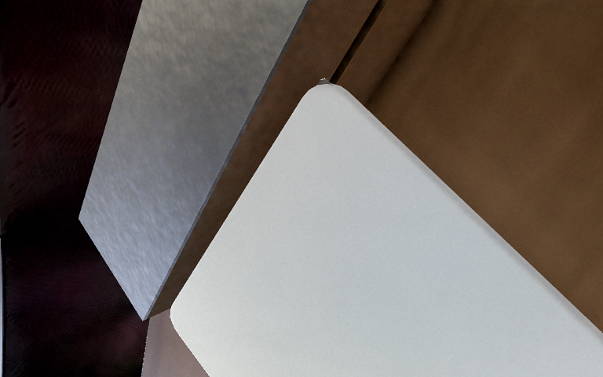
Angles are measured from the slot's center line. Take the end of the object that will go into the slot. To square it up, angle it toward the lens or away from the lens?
Away from the lens
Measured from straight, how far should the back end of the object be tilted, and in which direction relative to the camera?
4°, toward the camera
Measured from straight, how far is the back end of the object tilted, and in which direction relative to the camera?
4°, away from the camera
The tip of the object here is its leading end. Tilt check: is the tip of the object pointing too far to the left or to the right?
left
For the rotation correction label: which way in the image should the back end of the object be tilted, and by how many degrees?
Left, 2°
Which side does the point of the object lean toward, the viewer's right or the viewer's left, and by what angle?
The viewer's left, 2°
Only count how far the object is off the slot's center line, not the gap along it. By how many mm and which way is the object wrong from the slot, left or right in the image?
30.8 mm left
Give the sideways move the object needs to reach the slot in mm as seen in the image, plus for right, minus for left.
+30.8 mm
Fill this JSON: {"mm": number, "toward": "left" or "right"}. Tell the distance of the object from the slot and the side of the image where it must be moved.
{"mm": 30.8, "toward": "right"}
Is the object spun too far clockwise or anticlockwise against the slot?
clockwise
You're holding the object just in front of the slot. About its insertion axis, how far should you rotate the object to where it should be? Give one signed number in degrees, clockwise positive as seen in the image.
-3°
